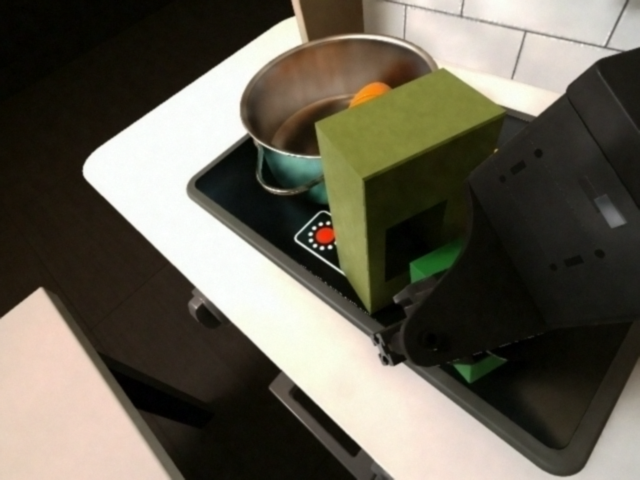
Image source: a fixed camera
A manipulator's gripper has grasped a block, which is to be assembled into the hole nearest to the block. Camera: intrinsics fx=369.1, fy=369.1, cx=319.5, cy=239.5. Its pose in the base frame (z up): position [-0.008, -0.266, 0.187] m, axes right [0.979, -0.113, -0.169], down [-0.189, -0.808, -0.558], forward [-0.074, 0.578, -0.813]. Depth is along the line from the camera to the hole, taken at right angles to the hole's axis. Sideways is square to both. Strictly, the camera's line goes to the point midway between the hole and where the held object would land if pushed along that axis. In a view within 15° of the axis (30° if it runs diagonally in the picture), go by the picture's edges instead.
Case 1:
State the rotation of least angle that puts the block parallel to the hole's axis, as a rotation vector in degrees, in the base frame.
[15, 5, -2]
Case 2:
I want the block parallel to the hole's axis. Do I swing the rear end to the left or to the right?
Left
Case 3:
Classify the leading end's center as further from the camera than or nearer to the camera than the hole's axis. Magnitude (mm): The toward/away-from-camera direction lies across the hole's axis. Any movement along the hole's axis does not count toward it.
Further, 19 mm
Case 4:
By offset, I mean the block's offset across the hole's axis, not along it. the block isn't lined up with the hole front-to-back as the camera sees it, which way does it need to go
forward, toward the camera
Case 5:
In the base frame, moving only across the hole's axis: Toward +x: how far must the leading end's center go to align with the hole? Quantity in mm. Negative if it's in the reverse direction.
-4
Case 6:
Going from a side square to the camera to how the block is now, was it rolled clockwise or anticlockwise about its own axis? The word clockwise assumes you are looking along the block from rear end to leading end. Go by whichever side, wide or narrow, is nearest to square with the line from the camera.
Clockwise
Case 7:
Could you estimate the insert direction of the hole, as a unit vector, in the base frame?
[-0.34, 0.94, 0.00]
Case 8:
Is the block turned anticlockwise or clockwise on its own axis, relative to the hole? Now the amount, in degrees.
Clockwise, 3 deg
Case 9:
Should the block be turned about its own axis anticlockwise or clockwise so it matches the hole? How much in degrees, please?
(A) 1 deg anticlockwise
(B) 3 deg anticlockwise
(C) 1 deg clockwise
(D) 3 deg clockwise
B
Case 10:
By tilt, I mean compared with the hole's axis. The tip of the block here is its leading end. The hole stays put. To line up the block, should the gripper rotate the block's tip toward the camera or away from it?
Rotate the tip 14° toward the camera.
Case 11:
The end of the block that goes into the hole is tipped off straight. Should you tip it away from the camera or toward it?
toward
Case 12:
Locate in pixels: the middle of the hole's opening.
(413, 244)
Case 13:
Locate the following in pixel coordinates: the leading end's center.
(435, 281)
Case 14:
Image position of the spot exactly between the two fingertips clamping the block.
(449, 305)
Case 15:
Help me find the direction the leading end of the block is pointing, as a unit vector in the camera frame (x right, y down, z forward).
[-0.41, -0.50, 0.76]
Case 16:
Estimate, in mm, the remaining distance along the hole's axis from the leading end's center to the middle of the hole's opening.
12 mm
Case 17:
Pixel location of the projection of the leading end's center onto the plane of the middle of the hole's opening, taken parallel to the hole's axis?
(419, 262)
